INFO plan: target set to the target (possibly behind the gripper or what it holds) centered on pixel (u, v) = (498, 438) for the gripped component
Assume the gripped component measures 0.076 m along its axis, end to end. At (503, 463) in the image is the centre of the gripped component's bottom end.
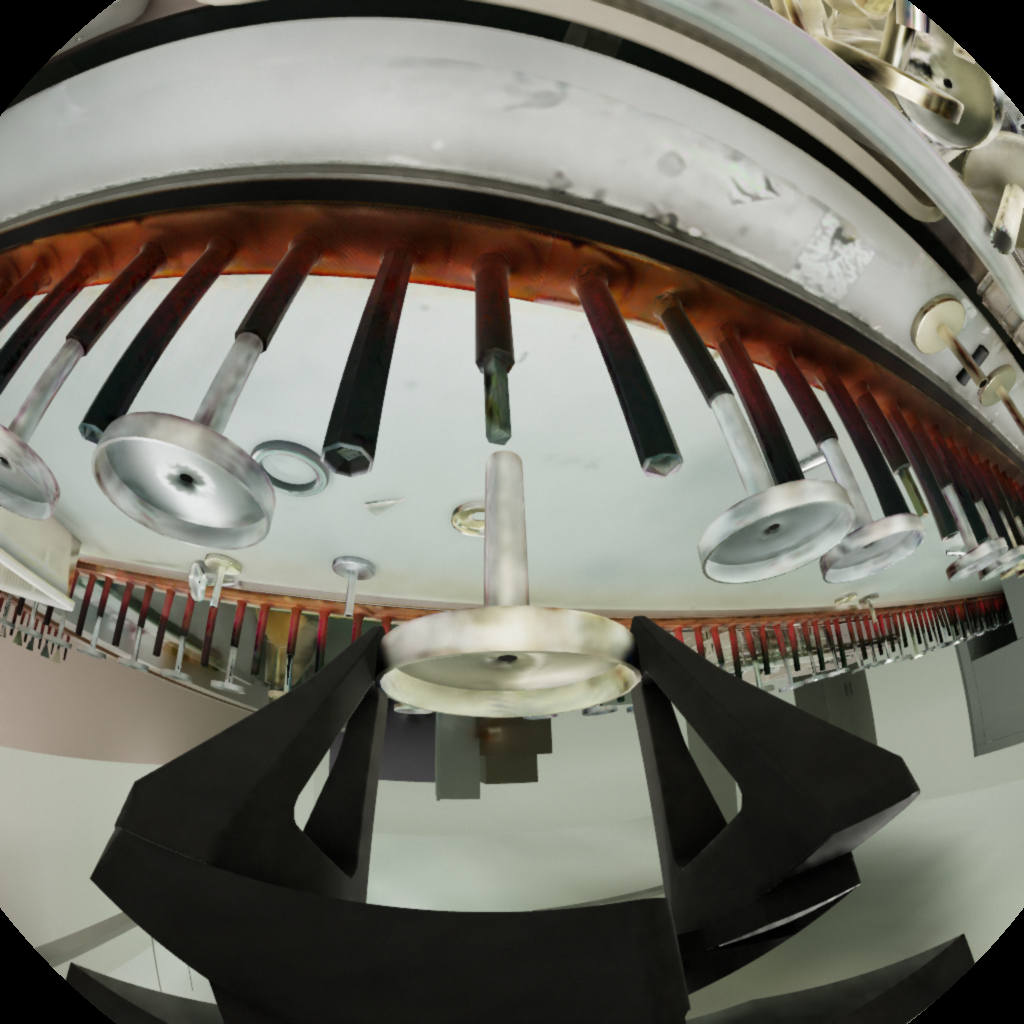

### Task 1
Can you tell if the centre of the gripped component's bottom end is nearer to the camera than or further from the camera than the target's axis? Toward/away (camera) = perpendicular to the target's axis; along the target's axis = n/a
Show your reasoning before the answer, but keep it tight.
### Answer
Leading end at (503, 463), target at (498, 438)
Gap along the axis ≈ 10.2 mm
Pushed straight on, it lands at (503, 440)
Its miss has a component of 1.5 px further from the camera
Scale that way ≈ 1.85 px/mm
Offset = 1.5 / 1.85 = 0.8 mm
Answer: further

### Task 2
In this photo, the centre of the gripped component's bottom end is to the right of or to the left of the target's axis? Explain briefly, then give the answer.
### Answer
Leading end at (503, 463), target at (498, 438)
Gap along the axis ≈ 10.2 mm
Pushed straight on, it lands at (503, 440)
Its miss has a component of 4.8 px to the right
Scale that way ≈ 2.87 px/mm
Offset = 4.8 / 2.87 = 1.7 mm
Answer: right

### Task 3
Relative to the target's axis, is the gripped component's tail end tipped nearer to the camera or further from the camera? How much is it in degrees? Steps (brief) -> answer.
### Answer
If it were straight, the gripped component would be seen about 53° from end-on
It's seen about 47° from end-on
Its tail end leans 53 - 47 = 6° nearer to the camera, so its leading end points further from the camera
Answer: nearer, 6°

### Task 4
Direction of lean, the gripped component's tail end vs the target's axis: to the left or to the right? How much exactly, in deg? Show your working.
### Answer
Leading end at (503, 463)
50 mm back along its center line: (506, 599)
If it were straight, that would be at (507, 606)
The difference has a component of 0.5 px to the left
At about 3.63 px/mm, that's 0.5 / 3.63 = 0.1 mm
Its tail end leans asin(0.1 / 50) = 0° that way
Answer: 0°

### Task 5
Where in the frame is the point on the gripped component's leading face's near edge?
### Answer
(503, 450)

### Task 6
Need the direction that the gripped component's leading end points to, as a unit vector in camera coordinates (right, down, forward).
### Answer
[-0.02, -0.80, 0.60]

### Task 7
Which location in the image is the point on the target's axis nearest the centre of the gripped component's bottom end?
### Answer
(498, 462)

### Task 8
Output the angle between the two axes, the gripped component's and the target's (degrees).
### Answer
6°
